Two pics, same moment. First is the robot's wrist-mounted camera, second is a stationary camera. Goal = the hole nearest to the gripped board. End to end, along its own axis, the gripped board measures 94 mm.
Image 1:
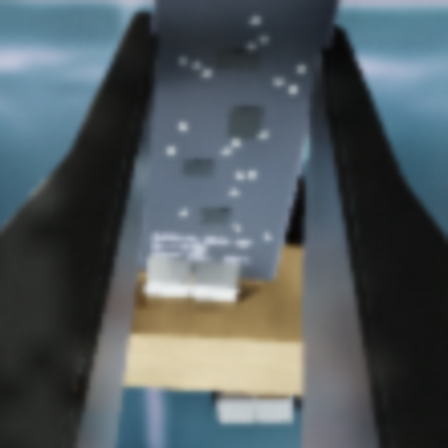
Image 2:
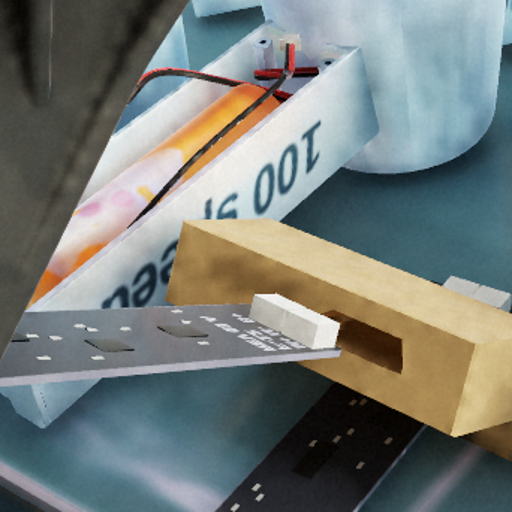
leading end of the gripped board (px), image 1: (205, 284)
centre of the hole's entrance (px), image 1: (196, 293)
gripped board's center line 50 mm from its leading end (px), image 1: (226, 148)
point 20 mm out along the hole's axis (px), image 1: (191, 244)
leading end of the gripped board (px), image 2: (297, 317)
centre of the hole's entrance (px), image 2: (351, 335)
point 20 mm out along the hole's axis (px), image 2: (275, 346)
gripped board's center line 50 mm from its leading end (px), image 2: (34, 330)
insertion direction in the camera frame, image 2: [0.62, 0.03, 0.79]
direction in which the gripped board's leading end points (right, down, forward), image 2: [0.67, 0.06, 0.74]
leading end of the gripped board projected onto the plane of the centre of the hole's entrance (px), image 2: (346, 311)
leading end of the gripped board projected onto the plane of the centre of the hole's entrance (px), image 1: (208, 315)
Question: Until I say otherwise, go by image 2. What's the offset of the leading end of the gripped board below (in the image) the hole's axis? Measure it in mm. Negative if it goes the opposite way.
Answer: -3.8
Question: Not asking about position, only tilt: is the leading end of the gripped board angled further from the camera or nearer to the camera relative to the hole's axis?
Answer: nearer
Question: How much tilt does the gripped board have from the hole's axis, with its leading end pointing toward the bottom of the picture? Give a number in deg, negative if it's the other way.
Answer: +3
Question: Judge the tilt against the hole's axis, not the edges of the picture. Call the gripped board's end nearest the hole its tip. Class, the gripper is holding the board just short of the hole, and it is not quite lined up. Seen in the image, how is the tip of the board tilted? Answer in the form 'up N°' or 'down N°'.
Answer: down 3°
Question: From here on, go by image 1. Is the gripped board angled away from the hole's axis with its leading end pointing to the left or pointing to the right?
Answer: left
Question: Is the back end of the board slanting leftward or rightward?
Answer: It slants rightward.
